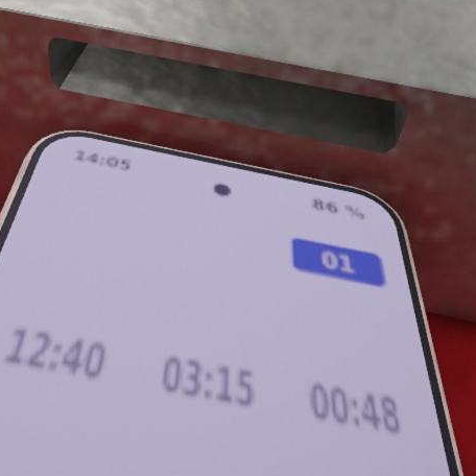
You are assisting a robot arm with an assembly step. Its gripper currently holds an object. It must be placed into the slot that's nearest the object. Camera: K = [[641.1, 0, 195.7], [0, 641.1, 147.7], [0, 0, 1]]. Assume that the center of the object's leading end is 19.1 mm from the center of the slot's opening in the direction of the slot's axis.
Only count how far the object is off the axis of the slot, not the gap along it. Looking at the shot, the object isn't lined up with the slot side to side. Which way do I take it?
Left
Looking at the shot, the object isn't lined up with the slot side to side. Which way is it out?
Right
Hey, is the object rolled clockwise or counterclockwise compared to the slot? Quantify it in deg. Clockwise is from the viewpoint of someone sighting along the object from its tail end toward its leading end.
7.1° clockwise
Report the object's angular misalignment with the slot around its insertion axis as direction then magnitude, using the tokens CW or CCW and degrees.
CW 7.1
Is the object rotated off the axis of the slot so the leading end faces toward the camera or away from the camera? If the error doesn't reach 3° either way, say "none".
Away
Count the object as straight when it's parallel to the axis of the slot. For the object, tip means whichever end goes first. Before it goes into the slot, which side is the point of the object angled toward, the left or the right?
It's angled toward the left.
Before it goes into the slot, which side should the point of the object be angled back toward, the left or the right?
It should be angled back toward the right.
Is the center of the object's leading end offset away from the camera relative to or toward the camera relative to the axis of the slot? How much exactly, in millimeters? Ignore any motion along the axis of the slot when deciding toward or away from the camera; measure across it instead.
5.5 mm away
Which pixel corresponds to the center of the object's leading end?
(219, 172)
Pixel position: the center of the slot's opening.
(220, 95)
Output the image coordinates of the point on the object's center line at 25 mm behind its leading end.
(212, 260)
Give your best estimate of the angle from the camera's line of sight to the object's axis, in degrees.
42.0
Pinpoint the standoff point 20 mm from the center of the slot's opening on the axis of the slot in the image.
(202, 151)
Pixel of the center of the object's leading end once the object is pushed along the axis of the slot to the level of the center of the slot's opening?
(234, 118)
